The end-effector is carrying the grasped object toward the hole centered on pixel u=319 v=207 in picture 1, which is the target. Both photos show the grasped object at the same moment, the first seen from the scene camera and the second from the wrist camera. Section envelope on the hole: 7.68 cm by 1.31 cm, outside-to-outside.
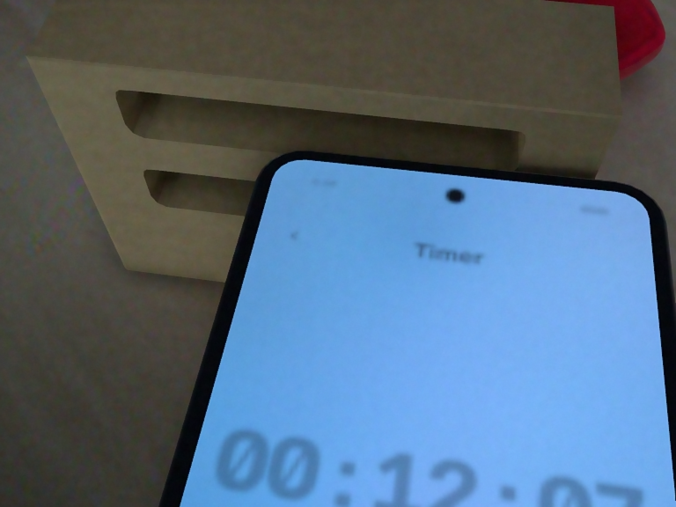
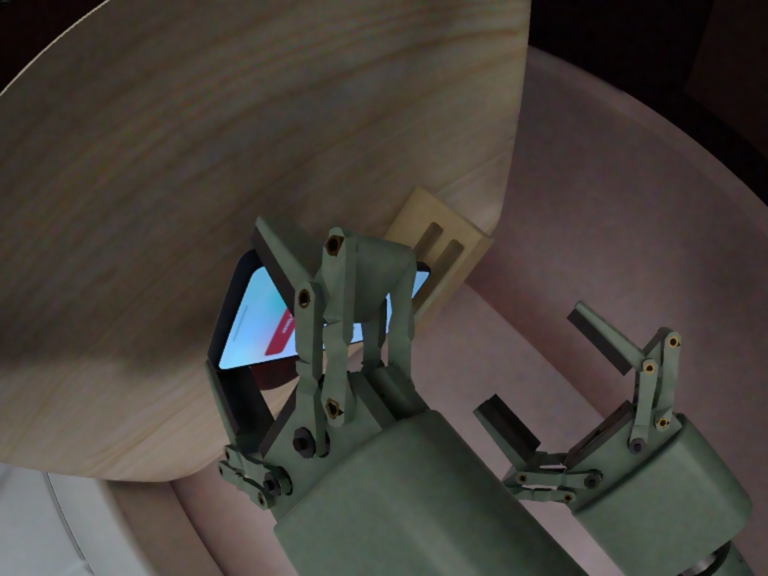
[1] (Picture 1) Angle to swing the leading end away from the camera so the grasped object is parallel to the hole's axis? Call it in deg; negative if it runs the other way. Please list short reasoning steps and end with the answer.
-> If it were straight, the grasped object would be seen about 50° from end-on
It's seen about 49° from end-on
Its back end leans 50 - 49 = 1° toward the camera, so its leading end points away from the camera
Answer: -1

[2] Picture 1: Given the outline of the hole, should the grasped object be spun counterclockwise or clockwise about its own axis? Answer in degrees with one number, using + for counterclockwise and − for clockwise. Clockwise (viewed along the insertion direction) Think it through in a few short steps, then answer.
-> Across its leading end, its midline runs from (287, 162) to (633, 197)
Matched to the hole, that would run from (287, 159) to (632, 200)
So it's rolled about 1° counterclockwise
Answer: -1

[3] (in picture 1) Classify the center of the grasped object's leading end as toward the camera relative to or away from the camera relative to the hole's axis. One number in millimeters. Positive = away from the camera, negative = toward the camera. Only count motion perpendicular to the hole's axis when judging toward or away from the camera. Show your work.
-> Picture 1: leading end at (455, 179), hole at (319, 207)
Picture 2: leading end at (405, 300), hole at (412, 262)
Let g be the gap along the axis, d the offset away from picture 1's camera, and s the offset to the right in picture 1
s ≈ 26.5 mm
In picture 1 it looks -10.6 mm out along the axis: 0.81 g + 0.59 d - 0.06 s = -10.6
In picture 2 it looks 31.6 mm across the axis (down is positive): -0.6 d + 0.8 s = 31.6
Solving: g = 1.5 mm, d = -17.3 mm
Answer: -17.3

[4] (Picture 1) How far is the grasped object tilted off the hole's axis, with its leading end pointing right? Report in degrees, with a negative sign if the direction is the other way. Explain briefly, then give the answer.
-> Leading end at (455, 179)
50 mm back along its center line: (432, 422)
If it were straight, that would be at (435, 426)
The difference has a component of 4.5 px left
At about 6.46 px/mm, that's 4.5 / 6.46 = 0.7 mm
Its back end leans asin(0.7 / 50) = 1° that way, so its leading end points right
Answer: +1

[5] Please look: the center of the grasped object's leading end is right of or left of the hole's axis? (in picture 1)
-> right

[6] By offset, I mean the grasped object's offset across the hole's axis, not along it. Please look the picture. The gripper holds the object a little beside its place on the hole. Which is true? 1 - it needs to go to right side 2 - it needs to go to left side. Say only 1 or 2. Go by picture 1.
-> 2
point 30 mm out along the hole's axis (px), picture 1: (294, 330)
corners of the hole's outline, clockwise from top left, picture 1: (140, 168), (505, 209), (494, 245), (154, 205)
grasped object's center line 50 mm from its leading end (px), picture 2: (368, 304)
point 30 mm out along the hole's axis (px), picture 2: (391, 260)
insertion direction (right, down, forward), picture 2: [0.60, -0.01, 0.80]
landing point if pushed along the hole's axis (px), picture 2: (406, 300)
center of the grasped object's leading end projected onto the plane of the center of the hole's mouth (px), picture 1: (456, 173)
